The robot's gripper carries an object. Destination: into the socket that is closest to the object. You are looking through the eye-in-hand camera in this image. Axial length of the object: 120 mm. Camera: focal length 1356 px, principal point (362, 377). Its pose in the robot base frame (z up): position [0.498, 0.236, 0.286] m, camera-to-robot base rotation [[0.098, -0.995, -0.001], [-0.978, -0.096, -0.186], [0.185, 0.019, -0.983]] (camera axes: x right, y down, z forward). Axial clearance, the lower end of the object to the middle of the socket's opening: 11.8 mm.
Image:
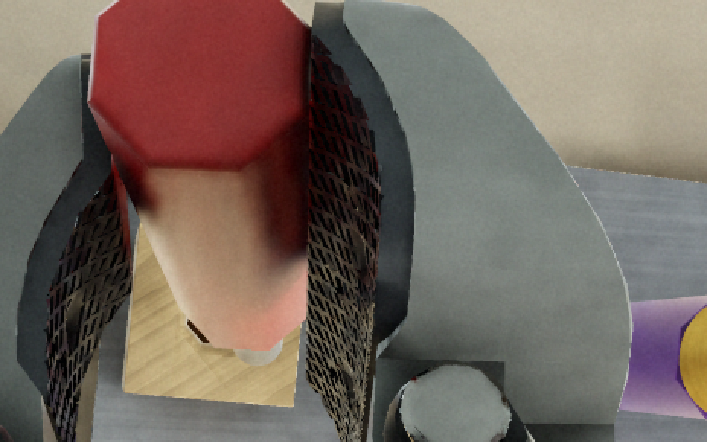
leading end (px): (257, 341)
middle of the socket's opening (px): (217, 315)
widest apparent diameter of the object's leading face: 51 px
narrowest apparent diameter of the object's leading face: 49 px
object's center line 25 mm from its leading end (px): (251, 310)
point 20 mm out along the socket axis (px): (227, 312)
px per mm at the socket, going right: 5.7
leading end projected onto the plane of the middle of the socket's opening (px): (250, 342)
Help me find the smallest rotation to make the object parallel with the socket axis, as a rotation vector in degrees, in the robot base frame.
[9, -10, 0]
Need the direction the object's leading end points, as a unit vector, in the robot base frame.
[-0.17, -0.16, -0.97]
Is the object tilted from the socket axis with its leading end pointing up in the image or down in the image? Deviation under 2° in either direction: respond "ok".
down
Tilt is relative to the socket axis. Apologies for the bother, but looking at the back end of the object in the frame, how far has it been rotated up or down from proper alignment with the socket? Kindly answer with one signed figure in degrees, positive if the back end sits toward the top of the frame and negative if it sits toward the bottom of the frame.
+11°
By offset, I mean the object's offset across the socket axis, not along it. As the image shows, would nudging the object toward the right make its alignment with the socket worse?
Yes
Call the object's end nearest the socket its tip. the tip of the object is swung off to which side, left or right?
right
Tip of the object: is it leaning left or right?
Right.
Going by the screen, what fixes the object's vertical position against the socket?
Bring it higher
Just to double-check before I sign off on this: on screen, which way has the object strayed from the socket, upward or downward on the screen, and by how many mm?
Downward, 4.7 mm
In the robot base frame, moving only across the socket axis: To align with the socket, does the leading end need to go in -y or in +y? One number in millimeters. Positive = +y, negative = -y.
+6.3
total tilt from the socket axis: 13°
